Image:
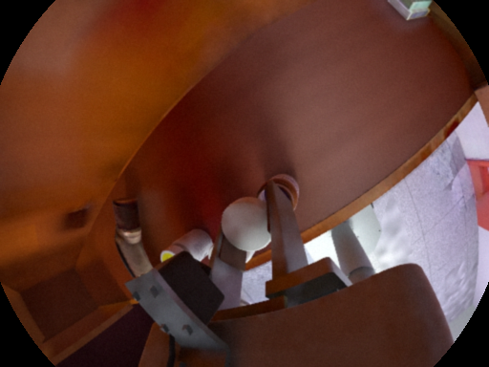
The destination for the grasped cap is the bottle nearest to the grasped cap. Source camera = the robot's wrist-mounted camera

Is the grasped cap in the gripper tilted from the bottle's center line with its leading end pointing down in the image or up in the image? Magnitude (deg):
up, 3°
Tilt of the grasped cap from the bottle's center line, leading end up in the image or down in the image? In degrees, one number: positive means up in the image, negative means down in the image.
3
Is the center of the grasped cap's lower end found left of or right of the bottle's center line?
left
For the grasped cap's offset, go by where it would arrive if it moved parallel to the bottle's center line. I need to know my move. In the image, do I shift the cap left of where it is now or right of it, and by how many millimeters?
Right of it, 12 mm
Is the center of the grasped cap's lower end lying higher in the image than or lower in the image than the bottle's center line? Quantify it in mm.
lower, 8 mm
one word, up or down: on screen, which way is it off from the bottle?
down
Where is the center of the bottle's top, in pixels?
(273, 204)
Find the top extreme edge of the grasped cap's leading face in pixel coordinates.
(250, 196)
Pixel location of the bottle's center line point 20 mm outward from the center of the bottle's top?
(269, 211)
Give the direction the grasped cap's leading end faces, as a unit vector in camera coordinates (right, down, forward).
[0.35, -0.19, 0.92]
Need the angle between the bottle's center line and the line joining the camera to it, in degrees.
17°
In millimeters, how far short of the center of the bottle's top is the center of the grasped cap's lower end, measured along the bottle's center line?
Unclear at this size: probably 19 to 34 mm. A closer look would settle it.
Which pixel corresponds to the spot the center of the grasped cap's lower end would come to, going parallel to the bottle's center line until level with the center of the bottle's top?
(258, 212)
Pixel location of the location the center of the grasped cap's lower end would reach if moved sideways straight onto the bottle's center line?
(268, 212)
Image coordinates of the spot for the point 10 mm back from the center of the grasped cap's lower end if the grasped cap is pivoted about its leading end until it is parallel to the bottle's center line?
(246, 227)
